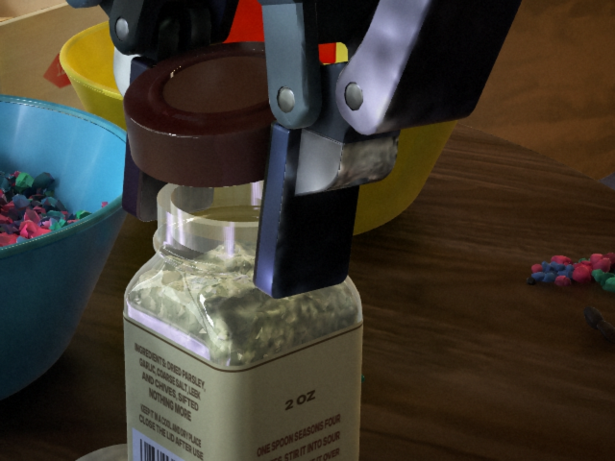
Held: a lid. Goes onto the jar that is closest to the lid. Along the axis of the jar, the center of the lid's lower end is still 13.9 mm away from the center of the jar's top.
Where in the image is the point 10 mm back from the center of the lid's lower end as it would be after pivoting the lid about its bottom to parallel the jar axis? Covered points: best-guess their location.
[232, 91]
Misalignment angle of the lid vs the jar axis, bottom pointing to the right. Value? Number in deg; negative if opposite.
+8
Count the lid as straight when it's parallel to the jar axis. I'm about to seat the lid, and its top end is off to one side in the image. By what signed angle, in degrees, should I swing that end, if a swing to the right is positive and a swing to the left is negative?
8°
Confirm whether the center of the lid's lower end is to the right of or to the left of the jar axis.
Left
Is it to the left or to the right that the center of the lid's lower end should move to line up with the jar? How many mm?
Right, 2 mm
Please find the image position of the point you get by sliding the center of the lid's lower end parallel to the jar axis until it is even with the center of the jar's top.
[233, 195]
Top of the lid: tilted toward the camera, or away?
Toward
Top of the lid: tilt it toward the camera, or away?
Away
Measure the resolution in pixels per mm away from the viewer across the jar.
1.6
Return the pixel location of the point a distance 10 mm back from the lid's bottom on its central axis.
[226, 94]
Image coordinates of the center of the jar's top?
[243, 196]
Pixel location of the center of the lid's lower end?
[233, 135]
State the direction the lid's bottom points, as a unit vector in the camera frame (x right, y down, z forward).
[0.12, 0.84, 0.52]
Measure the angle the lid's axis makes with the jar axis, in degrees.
13°
